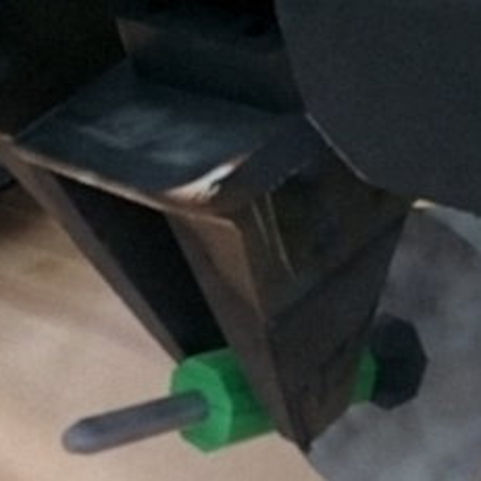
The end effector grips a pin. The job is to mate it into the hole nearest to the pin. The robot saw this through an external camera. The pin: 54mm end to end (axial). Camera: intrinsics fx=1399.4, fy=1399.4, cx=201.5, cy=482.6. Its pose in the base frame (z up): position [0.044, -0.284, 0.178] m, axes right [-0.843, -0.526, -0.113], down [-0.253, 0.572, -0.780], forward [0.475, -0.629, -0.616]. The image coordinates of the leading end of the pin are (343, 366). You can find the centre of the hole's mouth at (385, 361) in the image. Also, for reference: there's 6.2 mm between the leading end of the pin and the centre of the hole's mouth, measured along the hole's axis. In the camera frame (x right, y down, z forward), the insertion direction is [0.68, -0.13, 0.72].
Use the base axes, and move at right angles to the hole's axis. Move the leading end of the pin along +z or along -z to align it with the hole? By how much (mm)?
+z, 1.3 mm

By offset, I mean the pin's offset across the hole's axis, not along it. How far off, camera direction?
3.6 mm too far from the camera.

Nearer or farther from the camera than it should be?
farther

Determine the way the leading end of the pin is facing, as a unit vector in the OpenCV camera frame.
[0.73, -0.24, 0.64]

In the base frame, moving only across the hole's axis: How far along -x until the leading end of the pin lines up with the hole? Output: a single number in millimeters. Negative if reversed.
3.3

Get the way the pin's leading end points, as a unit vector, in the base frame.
[-0.26, -0.92, -0.29]

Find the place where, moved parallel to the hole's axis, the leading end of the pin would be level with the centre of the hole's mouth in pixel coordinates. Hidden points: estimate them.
(367, 363)

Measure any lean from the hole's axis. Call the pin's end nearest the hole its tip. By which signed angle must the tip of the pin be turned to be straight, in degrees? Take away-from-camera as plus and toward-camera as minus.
+6°

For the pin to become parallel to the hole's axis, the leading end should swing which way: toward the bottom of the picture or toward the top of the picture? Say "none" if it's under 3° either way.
down

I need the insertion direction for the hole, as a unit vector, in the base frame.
[-0.20, -0.89, -0.42]

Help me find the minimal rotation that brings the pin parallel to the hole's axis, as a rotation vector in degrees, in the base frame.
[7, -3, 3]

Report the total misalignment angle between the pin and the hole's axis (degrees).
8°
